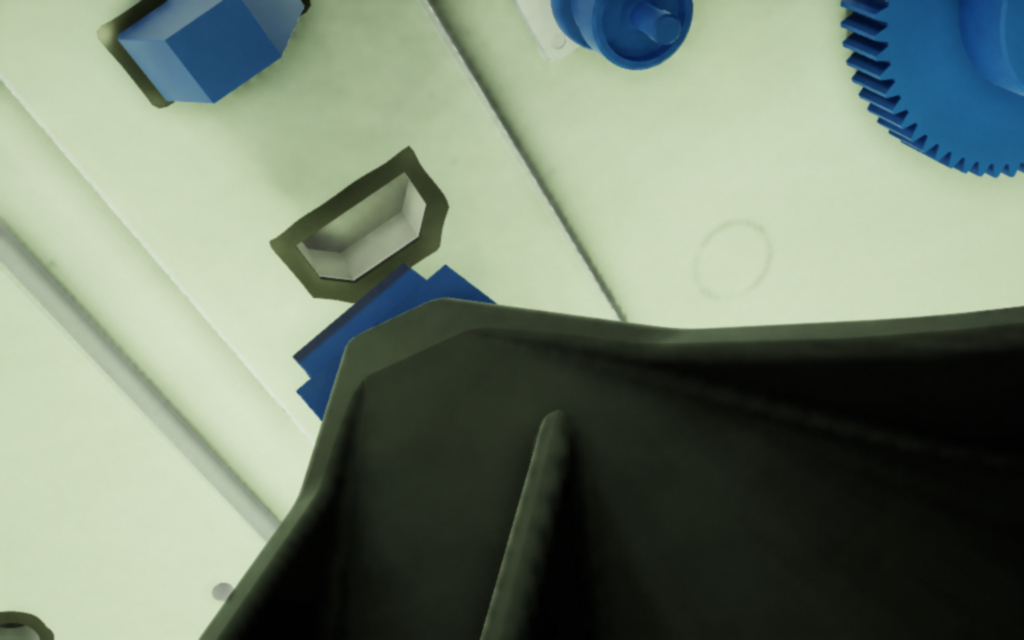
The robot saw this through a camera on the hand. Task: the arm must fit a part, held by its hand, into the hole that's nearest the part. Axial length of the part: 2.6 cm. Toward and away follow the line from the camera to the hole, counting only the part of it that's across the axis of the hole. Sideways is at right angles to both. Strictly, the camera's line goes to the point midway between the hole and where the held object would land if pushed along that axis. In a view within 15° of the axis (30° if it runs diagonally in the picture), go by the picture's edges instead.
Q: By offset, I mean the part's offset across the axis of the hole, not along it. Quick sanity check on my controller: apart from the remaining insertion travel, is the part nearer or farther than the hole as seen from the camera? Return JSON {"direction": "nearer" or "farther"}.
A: {"direction": "nearer"}
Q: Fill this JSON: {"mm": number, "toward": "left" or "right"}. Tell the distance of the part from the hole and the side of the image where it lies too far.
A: {"mm": 5.8, "toward": "left"}
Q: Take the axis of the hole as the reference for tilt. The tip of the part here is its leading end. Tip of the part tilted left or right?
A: Left
